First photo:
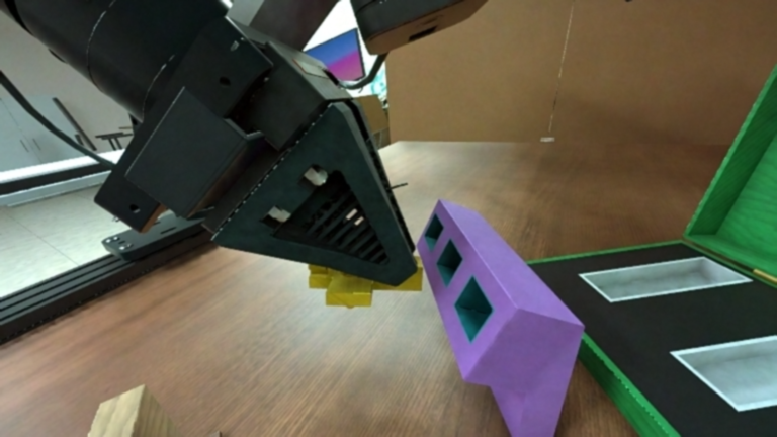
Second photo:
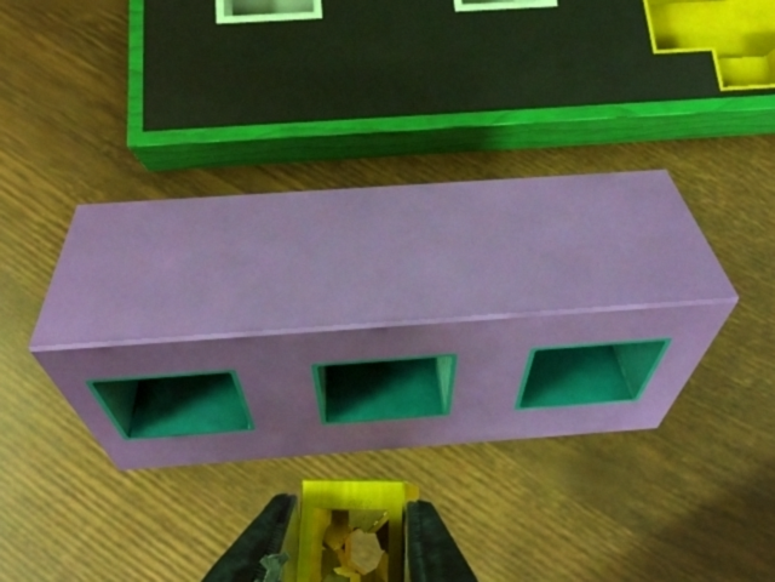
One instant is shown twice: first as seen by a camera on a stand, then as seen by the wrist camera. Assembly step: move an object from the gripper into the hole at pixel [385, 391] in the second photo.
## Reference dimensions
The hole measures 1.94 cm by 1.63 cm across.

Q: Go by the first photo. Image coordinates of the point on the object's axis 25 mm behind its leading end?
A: (372, 271)

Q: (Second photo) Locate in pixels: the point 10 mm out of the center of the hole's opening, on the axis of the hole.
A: (390, 451)

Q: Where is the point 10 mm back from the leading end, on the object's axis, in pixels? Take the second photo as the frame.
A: (360, 549)

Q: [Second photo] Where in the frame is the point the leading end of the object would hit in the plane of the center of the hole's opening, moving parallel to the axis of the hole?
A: (360, 435)

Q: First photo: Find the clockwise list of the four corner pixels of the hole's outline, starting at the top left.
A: (450, 238), (462, 259), (446, 287), (436, 263)

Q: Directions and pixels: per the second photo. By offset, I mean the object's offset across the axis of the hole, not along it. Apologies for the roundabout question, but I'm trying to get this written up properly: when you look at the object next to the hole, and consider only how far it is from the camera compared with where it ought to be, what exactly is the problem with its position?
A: It's too far from the camera

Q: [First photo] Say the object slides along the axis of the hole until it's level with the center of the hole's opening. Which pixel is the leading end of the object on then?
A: (434, 277)

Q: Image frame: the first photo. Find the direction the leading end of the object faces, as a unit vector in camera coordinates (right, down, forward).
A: [1.00, 0.02, 0.00]

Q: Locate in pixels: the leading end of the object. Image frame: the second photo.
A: (362, 482)

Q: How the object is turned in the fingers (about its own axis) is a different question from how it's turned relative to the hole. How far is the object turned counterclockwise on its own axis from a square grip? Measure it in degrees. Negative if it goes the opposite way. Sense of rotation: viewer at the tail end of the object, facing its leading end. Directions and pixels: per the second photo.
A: 12

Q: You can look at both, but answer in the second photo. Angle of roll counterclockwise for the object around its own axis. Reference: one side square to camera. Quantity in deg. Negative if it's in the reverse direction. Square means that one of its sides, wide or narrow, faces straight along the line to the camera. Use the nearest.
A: 14

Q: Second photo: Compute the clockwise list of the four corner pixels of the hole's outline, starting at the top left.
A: (316, 366), (452, 356), (445, 413), (326, 422)

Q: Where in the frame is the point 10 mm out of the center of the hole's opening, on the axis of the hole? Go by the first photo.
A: (430, 256)

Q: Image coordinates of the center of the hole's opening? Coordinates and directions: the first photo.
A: (448, 261)

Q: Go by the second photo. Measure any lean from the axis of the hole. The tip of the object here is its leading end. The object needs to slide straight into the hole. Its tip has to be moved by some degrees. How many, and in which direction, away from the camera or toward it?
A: 20 degrees, away from the camera.

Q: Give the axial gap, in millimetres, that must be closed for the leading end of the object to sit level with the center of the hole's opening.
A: 8.3 mm

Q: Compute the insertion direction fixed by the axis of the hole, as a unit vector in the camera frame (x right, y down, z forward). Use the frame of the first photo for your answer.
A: [0.92, 0.30, 0.24]

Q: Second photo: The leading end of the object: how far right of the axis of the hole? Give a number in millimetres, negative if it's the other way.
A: -4.5

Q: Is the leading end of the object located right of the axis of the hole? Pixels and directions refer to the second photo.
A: No

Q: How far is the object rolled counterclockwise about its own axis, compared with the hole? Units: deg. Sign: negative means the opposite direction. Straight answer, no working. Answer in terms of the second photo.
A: 12

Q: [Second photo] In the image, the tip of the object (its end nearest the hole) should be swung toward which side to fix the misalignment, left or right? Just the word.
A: left

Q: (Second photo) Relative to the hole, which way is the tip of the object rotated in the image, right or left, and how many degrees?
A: Right, 6 degrees

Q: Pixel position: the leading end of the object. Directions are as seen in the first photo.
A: (420, 273)

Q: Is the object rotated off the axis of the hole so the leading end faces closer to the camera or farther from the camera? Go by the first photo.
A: Closer

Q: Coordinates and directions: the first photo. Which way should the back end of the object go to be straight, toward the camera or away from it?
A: Toward the camera, by 16°.

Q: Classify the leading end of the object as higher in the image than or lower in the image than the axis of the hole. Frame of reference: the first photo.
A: Lower

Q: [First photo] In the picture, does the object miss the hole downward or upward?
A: It misses downward in the picture.

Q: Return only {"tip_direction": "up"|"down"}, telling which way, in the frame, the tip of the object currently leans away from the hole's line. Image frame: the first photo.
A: {"tip_direction": "up"}

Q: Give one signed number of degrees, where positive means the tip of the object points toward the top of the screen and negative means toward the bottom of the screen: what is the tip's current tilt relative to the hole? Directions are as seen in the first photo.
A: 15
